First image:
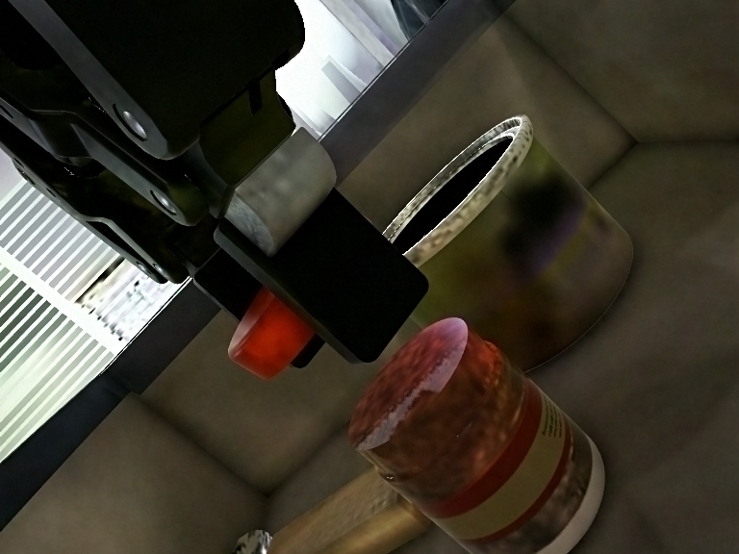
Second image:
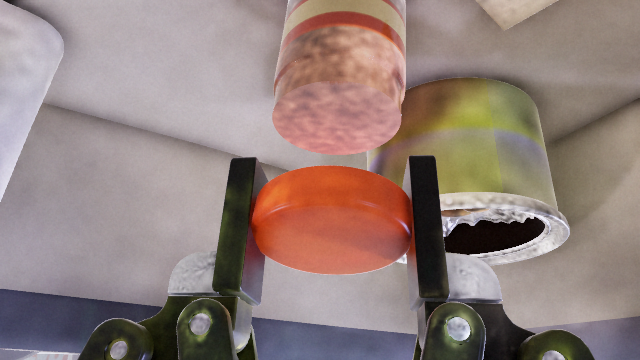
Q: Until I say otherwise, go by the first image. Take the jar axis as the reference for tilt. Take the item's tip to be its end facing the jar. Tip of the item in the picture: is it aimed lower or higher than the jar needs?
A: higher

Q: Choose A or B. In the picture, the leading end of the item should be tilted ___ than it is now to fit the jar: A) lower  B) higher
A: A

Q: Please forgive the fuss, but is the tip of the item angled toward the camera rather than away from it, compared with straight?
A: No
